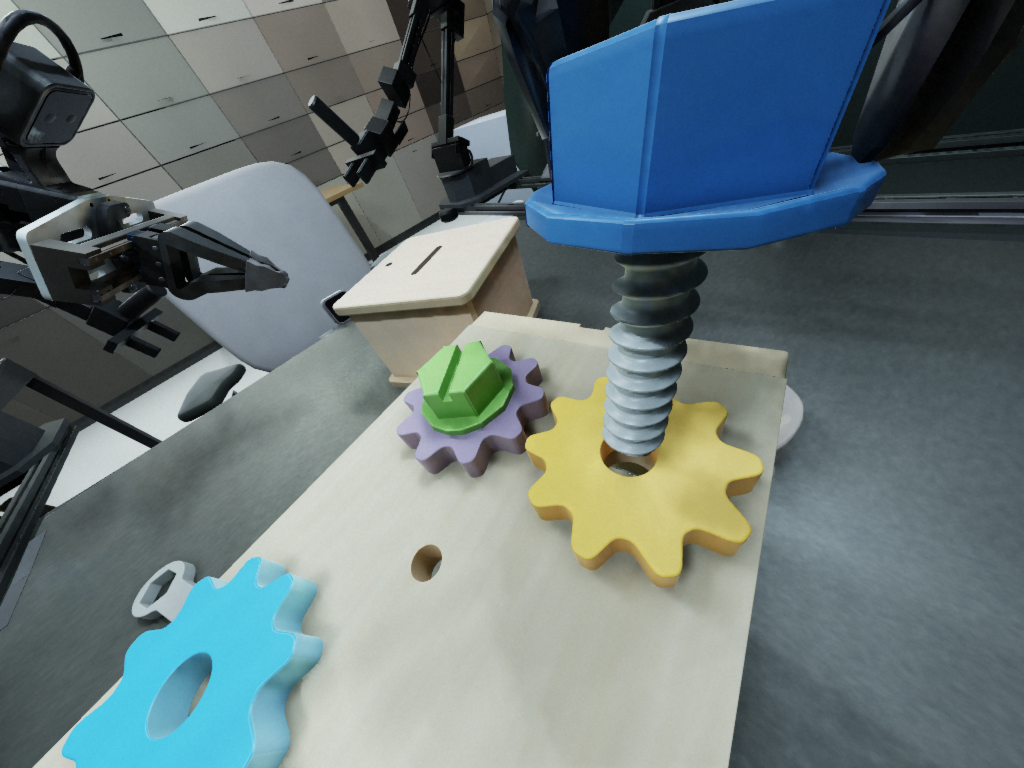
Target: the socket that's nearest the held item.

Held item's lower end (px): (629, 438)
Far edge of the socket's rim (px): (627, 429)
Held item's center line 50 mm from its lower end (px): (676, 138)
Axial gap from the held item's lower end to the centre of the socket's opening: 13 mm
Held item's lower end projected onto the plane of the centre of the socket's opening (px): (630, 468)
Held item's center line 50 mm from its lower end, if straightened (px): (621, 160)
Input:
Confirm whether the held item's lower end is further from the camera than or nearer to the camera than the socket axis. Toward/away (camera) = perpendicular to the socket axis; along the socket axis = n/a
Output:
Nearer
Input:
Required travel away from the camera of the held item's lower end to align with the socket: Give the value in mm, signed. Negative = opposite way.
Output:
5
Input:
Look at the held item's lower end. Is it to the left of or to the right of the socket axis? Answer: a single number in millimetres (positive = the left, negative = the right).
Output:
0
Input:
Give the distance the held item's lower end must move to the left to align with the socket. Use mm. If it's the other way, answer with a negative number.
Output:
0
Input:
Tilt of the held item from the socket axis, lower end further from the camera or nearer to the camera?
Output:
Nearer
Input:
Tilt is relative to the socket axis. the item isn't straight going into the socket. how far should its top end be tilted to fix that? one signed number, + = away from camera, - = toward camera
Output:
-7°
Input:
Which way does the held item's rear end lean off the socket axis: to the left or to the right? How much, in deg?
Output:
Right, 6°
